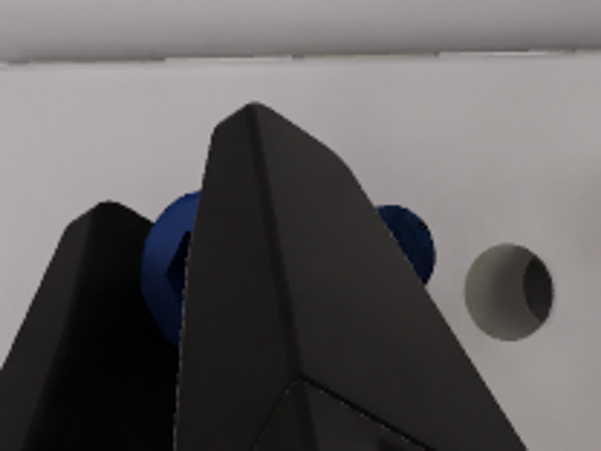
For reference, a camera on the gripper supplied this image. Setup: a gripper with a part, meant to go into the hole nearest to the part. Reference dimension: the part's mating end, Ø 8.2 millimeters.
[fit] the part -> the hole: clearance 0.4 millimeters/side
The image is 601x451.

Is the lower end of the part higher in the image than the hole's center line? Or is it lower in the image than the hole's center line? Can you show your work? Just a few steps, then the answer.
Leading end at (394, 252), hole at (507, 292)
Gap along the axis ≈ 22.1 mm
Pushed straight in, it lands at (500, 245)
Its miss has a component of 47.2 px toward the top of the picture
Scale that way ≈ 10.58 px/mm
Offset = 47.2 / 10.58 = 4.5 mm
So: higher
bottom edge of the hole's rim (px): (512, 340)
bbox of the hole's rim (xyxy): [464, 244, 552, 340]
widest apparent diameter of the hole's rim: 95 px
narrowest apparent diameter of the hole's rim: 87 px
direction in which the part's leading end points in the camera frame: [0.53, -0.07, 0.84]
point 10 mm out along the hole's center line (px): (462, 297)
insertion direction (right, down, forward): [0.49, -0.04, 0.87]
